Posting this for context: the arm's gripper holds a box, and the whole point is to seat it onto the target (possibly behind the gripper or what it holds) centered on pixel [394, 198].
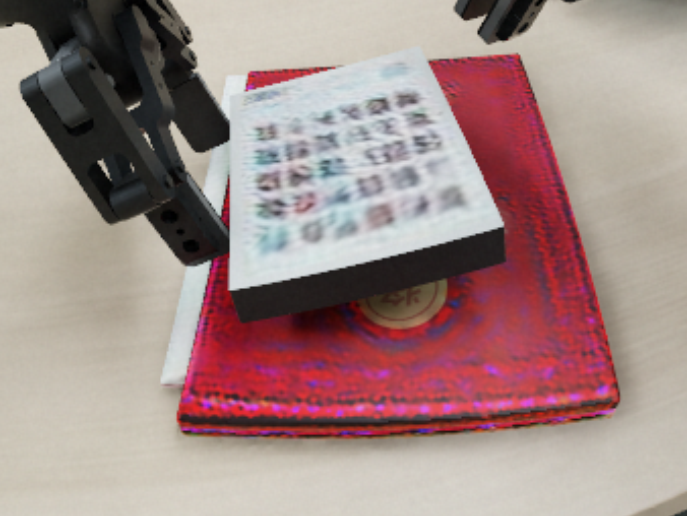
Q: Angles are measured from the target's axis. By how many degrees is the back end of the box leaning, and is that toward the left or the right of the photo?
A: 7°, toward the left.
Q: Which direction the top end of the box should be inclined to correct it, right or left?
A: It should be inclined to the right.
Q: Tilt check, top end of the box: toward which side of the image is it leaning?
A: Left
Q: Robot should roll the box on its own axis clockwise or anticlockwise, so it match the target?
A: clockwise
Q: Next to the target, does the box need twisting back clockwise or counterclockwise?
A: clockwise
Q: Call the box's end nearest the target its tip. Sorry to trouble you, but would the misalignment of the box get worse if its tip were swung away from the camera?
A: No
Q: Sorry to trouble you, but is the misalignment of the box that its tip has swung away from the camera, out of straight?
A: No
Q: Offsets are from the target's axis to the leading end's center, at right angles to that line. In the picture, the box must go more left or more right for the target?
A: More right
